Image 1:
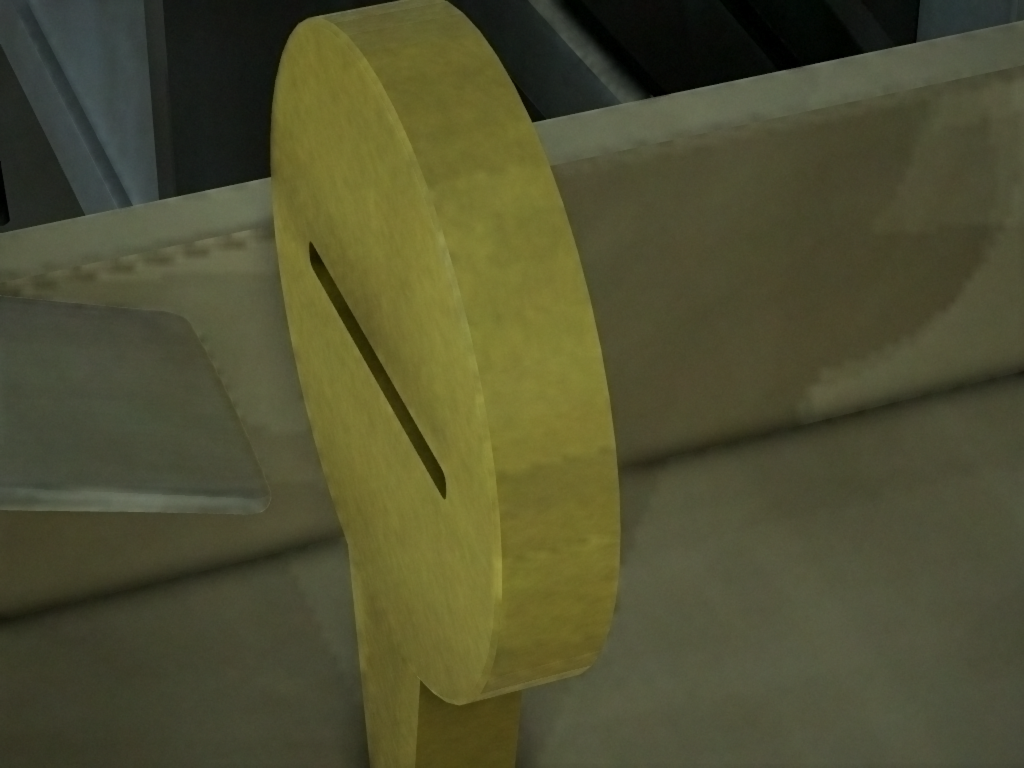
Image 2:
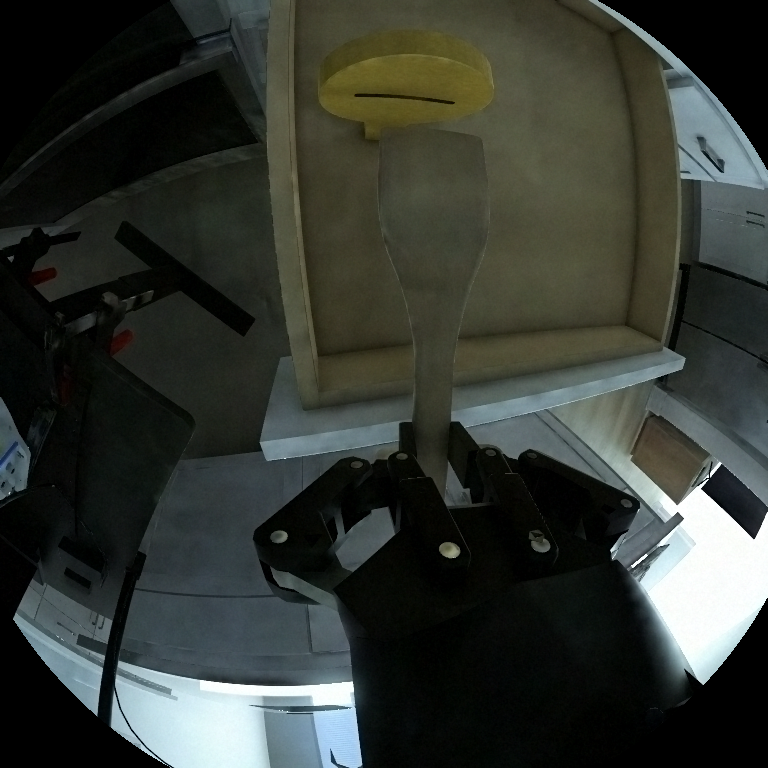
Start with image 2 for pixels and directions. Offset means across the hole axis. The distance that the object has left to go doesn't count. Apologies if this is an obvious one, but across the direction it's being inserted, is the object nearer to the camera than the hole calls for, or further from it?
nearer
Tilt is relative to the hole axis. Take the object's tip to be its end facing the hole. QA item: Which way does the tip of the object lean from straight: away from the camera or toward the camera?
The tip leans 15.4° away from the camera.
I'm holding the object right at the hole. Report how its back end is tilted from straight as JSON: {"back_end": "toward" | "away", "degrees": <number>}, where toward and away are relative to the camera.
{"back_end": "toward", "degrees": 15.4}
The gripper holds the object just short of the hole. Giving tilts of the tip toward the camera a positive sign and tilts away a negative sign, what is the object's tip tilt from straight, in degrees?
-15.4°
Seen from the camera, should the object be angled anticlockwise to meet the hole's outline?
No
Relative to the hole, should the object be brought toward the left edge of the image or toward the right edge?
It should be brought toward the left edge.
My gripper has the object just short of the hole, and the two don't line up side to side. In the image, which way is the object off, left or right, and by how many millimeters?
Right, 13.6 mm
